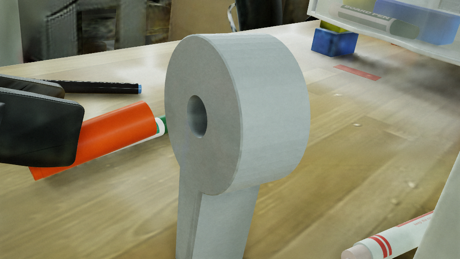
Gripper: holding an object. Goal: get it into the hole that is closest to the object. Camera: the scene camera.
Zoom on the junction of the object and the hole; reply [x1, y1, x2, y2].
[40, 10, 240, 210]
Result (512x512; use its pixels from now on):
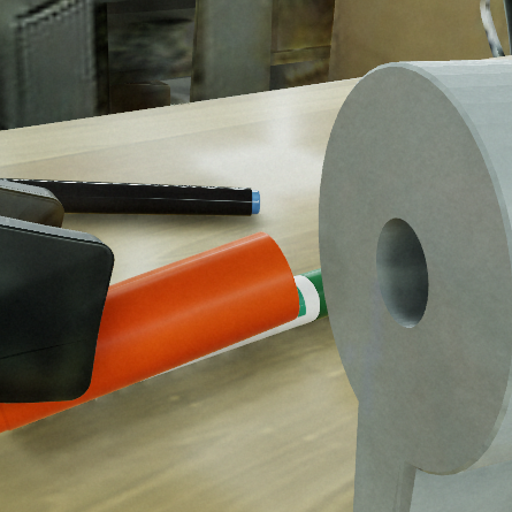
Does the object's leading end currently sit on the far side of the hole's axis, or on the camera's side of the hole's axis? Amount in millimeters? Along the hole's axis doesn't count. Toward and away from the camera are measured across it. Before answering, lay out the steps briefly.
Leading end at (278, 275), hole at (401, 273)
Gap along the axis ≈ 16.3 mm
Pushed straight in, it lands at (373, 263)
Its miss has a component of 26.5 px away from the camera
Scale that way ≈ 2.82 px/mm
Offset = 26.5 / 2.82 = 9.4 mm
So: 9.4 mm to the far side
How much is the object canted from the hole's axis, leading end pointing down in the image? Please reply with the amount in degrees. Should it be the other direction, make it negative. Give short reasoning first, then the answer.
Leading end at (278, 275)
20 mm back along its center line: (153, 322)
If it were straight, that would be at (147, 292)
The difference has a component of 30.7 px down in the image
At about 6.92 px/mm, that's 30.7 / 6.92 = 4.4 mm
Its rear end leans asin(4.4 / 20) = 13° that way, so its leading end points up in the image
So: -13
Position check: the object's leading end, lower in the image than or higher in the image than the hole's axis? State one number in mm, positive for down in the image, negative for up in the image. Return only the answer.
-2.1
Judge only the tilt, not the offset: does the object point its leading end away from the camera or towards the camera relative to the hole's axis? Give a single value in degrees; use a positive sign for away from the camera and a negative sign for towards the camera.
-3
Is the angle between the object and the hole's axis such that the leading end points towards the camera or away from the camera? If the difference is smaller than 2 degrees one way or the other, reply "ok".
Towards
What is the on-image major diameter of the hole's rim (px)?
110
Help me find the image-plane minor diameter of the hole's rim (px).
50
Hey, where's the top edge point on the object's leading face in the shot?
(261, 231)
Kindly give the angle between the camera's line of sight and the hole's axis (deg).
63
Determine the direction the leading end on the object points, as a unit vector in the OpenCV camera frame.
[0.82, -0.36, 0.45]
